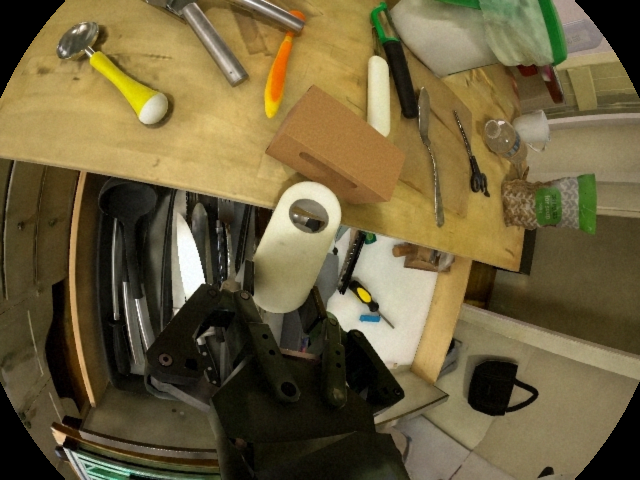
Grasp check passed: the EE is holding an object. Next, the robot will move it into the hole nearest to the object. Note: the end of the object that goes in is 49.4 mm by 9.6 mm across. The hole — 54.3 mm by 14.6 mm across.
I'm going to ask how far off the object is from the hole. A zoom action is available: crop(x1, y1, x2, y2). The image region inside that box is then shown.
crop(200, 120, 450, 370)
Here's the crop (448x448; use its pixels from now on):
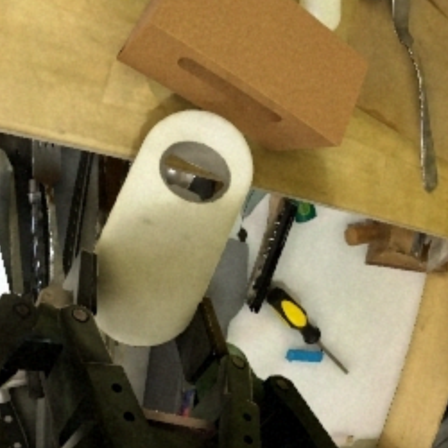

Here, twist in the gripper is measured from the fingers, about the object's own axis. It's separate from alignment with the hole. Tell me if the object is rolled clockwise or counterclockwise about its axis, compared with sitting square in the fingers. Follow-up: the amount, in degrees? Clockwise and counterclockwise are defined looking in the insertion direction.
13° counterclockwise

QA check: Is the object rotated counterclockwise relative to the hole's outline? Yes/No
Yes

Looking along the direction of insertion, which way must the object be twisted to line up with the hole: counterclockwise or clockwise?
clockwise

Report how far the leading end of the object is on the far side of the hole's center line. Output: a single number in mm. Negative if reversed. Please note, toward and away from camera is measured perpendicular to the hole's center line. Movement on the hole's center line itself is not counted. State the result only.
2.5

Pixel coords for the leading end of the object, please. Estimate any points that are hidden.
[219, 116]

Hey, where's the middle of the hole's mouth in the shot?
[231, 91]

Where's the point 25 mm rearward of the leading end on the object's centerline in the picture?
[196, 167]

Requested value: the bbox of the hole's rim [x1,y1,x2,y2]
[177, 57, 282, 122]

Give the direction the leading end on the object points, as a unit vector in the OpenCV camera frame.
[0.40, -0.91, 0.11]

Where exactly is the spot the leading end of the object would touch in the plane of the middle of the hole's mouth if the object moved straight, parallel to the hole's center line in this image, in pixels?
[230, 93]
